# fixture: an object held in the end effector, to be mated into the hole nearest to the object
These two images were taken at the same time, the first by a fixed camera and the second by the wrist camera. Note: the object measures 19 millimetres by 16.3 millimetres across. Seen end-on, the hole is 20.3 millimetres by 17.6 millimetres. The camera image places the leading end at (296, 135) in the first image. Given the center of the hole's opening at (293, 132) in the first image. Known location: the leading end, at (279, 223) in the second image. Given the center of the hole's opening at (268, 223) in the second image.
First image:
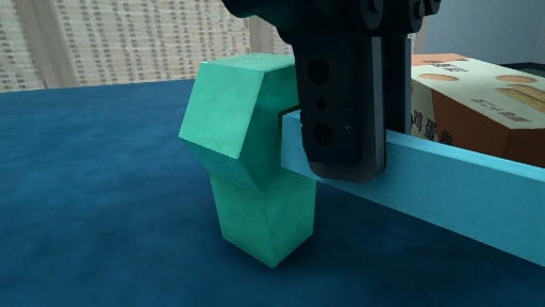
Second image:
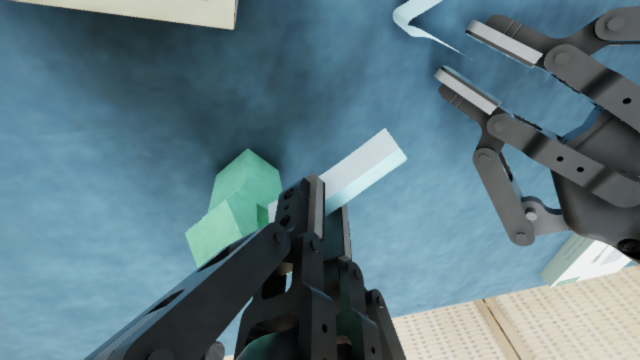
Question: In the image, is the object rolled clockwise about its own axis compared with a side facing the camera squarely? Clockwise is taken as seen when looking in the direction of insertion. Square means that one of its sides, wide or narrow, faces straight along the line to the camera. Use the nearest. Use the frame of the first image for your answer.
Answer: no
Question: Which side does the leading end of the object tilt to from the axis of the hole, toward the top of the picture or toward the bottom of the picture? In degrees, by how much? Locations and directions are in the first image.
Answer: up, 2 deg
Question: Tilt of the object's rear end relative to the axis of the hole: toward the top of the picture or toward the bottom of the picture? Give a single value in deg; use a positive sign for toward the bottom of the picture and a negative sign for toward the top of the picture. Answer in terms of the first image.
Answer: 2
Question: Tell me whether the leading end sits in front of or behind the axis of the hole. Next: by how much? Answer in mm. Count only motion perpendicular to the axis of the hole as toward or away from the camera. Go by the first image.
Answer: in front, 3.7 mm
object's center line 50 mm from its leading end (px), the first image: (442, 181)
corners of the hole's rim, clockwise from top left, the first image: (277, 112), (307, 100), (306, 148), (279, 164)
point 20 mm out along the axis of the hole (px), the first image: (339, 144)
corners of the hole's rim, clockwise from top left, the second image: (256, 203), (278, 216), (281, 244), (257, 232)
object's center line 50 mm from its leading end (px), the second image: (351, 171)
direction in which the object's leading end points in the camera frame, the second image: [-0.77, 0.57, 0.29]
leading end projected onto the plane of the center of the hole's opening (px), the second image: (273, 227)
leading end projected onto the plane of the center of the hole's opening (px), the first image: (287, 133)
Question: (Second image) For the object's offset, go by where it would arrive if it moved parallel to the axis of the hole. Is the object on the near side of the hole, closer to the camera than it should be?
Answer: No
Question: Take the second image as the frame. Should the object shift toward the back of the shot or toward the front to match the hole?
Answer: Toward the front
